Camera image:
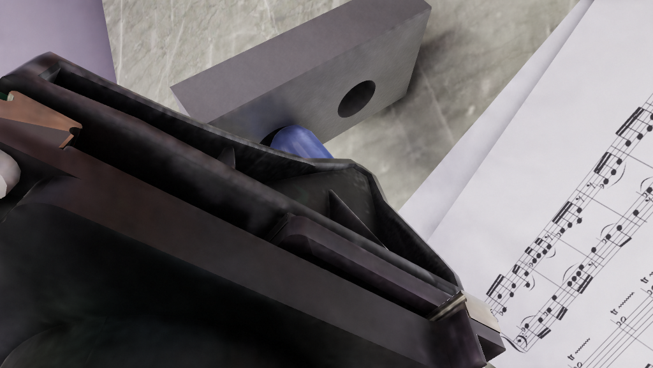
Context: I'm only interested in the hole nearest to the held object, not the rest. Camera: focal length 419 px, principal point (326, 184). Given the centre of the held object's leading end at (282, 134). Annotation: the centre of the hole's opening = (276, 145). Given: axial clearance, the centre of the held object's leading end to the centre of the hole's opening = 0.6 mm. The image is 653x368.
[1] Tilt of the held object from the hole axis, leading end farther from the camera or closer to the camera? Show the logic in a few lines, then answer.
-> If it were straight, the held object would be seen about 60° from end-on
It's seen about 65° from end-on
Its rear end leans 65 - 60 = 5° farther from the camera, so its leading end points closer to the camera
Answer: Closer
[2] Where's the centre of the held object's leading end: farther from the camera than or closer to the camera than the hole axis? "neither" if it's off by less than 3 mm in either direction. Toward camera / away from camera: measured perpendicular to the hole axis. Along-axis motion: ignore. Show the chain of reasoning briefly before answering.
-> Leading end at (282, 134), hole at (276, 145)
Gap along the axis ≈ 0.6 mm
Pushed straight in, it lands at (281, 134)
Its miss has a component of 5.4 px closer to the camera
Scale that way ≈ 1.16 px/mm
Offset = 5.4 / 1.16 = 4.7 mm
Answer: Closer
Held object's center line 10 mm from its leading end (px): (296, 151)
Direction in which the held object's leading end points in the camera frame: [-0.62, -0.74, 0.28]
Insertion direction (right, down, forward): [-0.59, -0.73, 0.36]
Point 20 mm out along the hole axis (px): (302, 177)
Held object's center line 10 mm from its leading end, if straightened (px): (295, 151)
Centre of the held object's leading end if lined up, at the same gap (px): (277, 146)
